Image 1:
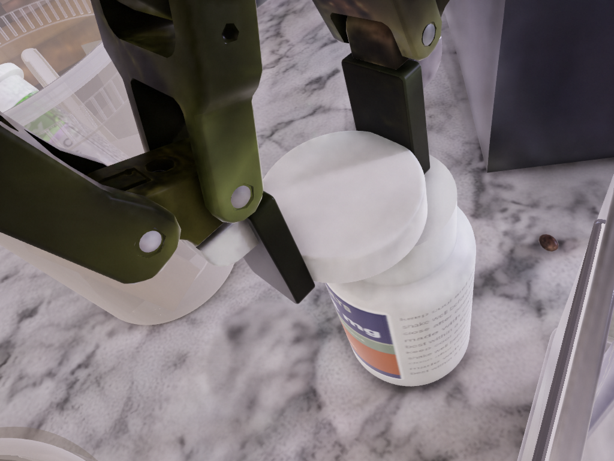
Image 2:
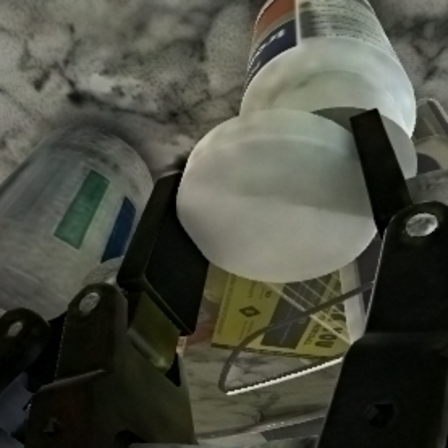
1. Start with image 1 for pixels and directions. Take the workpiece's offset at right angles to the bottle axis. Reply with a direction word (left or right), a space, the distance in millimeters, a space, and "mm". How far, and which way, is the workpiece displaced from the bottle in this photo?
left 13 mm
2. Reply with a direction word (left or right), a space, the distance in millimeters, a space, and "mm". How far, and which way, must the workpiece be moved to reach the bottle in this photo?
right 13 mm
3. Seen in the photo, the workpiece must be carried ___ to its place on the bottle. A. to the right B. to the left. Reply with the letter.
A
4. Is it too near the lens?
Yes
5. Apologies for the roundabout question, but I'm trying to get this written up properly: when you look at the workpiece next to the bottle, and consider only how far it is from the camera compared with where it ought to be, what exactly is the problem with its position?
It's too close to the camera
